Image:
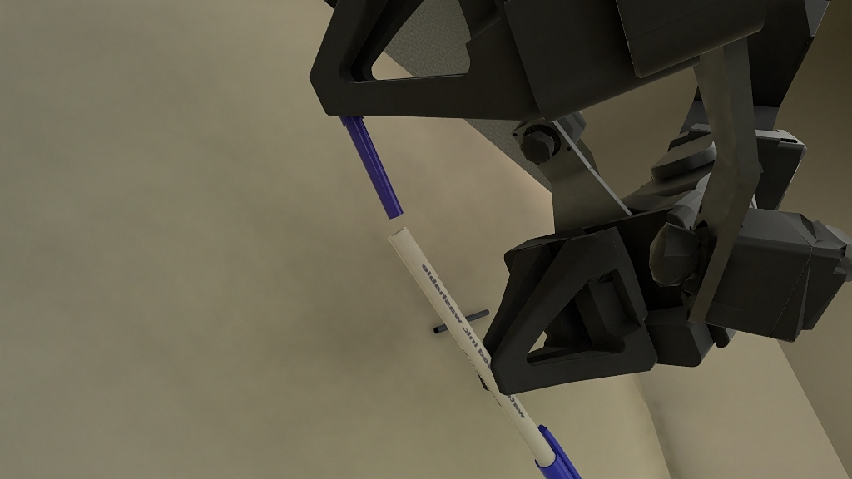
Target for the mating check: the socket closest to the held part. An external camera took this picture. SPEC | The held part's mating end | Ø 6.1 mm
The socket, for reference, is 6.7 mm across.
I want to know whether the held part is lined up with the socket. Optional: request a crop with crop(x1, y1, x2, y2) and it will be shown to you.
crop(310, 120, 440, 250)
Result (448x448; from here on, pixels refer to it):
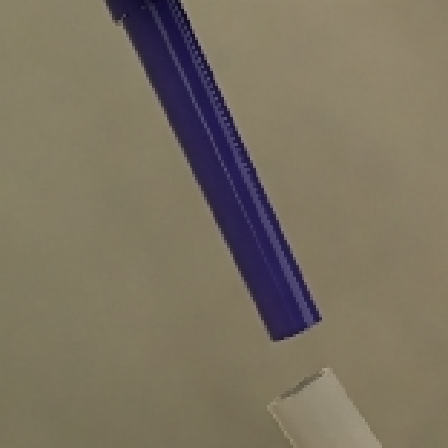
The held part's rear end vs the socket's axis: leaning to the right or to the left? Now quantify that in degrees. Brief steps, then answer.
Leading end at [296, 329]
30 mm back along its center line: [177, 69]
If it were straight, that would be at [140, 92]
The difference has a component of 43.1 px to the right
At about 9.56 px/mm, that's 43.1 / 9.56 = 4.5 mm
Its rear end leans asin(4.5 / 30) = 9° that way, so its leading end points to the left
So: 9° right
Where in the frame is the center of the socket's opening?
[298, 387]
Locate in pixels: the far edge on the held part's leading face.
[294, 326]
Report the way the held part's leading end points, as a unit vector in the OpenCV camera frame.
[0.39, 0.89, 0.25]
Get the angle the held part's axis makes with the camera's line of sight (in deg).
81
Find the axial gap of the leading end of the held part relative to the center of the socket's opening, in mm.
5.7
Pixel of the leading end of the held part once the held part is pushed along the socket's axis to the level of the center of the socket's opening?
[324, 372]
